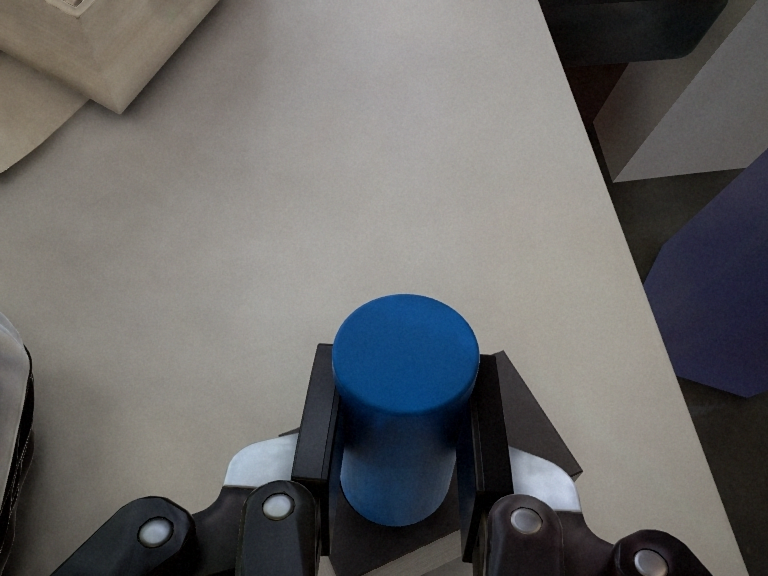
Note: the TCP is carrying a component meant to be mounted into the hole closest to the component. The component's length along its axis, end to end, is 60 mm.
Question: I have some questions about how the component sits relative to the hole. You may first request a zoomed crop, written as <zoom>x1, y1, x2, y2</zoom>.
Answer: <zoom>230, 286, 520, 576</zoom>
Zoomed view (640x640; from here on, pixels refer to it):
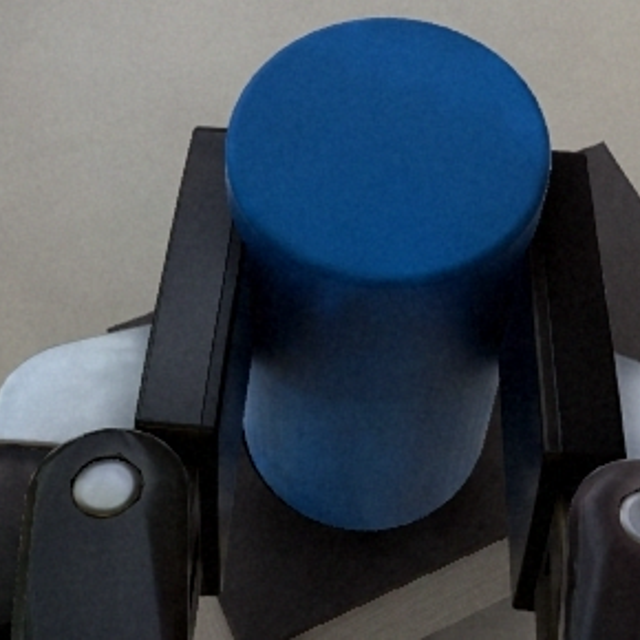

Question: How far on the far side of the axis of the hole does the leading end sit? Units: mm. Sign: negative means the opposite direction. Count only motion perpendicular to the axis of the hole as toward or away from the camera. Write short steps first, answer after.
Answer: Leading end at (365, 413), hole at (359, 412)
Gap along the axis ≈ 9.0 mm
Pushed straight in, it lands at (357, 442)
Its miss has a component of 29.6 px towards the camera
Scale that way ≈ 7.57 px/mm
Offset = 29.6 / 7.57 = 3.9 mm
Final answer: -3.9

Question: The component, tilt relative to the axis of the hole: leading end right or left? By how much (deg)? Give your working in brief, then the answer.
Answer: Leading end at (365, 413)
50 mm back along its center line: (384, 198)
If it were straight, that would be at (423, 204)
The difference has a component of 39.5 px left
At about 10.63 px/mm, that's 39.5 / 10.63 = 3.7 mm
Its tail end leans asin(3.7 / 50) = 4° that way, so its leading end points right
Final answer: Right, 4 degrees

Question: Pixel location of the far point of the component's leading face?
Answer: (394, 307)

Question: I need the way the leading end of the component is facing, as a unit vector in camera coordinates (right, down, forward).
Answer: [-0.02, 0.62, 0.78]

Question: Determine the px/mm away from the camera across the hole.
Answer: 7.5

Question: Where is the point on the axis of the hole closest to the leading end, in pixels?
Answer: (367, 382)
